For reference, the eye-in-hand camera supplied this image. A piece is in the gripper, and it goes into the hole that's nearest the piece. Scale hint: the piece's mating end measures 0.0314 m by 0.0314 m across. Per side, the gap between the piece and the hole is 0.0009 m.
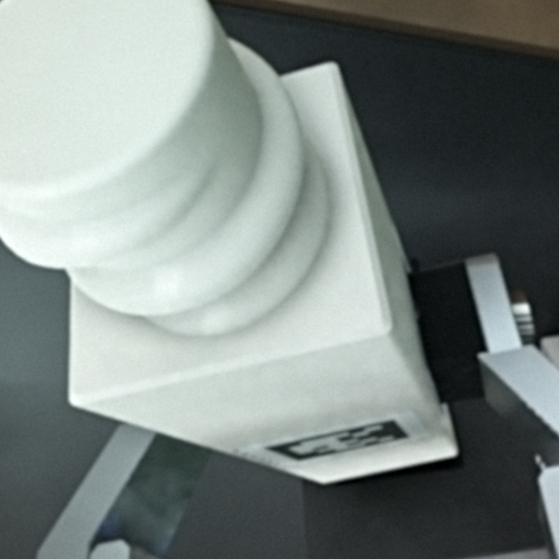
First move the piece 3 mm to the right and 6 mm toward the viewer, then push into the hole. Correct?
No. That move goes the wrong way. Tilt the piece's back end 8.8 degrees to the right and 12.6 degrees away from the viewer, pivoting on its leading end. Move the piece 3 mm to the right and 6 mm away from the viewer. Then slide it straight in.
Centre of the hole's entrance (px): (389, 412)
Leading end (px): (375, 399)
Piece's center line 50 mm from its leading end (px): (325, 344)
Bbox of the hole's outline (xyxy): [321, 348, 465, 485]
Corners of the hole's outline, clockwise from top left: (321, 363), (438, 348), (465, 467), (334, 485)
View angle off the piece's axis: 14.0 degrees
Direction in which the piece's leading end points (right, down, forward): [0.21, 0.42, 0.88]
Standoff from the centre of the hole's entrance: 22 mm
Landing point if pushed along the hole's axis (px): (377, 433)
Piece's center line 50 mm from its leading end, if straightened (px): (371, 283)
